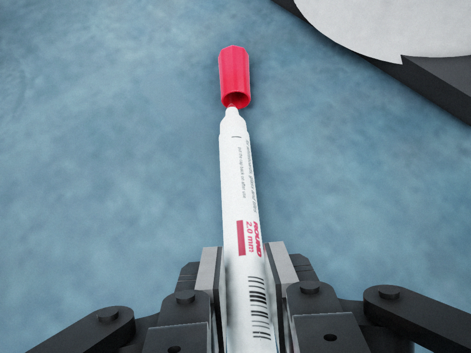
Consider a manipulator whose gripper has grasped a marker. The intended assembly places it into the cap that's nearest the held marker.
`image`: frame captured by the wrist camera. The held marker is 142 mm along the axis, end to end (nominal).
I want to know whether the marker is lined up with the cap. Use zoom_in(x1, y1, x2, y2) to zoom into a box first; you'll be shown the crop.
zoom_in(170, 60, 270, 160)
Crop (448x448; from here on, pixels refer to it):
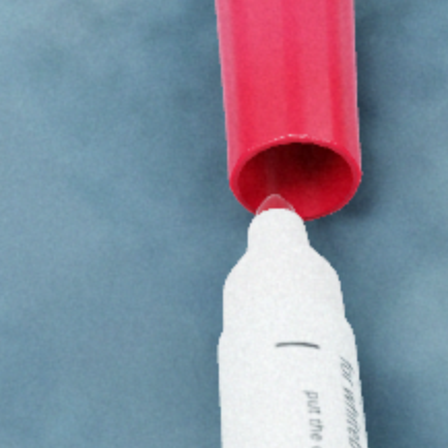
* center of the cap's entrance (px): (295, 181)
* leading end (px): (274, 199)
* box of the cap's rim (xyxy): [237, 142, 352, 218]
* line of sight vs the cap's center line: 50 degrees
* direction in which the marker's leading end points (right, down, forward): [-0.06, -0.71, 0.70]
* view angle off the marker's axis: 36 degrees
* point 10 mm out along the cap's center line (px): (299, 249)
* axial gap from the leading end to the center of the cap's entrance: 2.5 mm
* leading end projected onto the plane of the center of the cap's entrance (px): (273, 182)
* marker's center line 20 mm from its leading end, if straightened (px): (281, 341)
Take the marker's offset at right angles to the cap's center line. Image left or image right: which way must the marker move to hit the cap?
Image right
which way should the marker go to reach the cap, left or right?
right
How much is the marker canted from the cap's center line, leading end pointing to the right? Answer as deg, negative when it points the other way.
-1
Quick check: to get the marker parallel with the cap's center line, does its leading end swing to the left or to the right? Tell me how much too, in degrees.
right, 1 degree
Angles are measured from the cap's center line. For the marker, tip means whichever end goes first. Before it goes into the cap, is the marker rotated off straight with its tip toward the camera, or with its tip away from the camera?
It's rotated with its tip away from the camera.
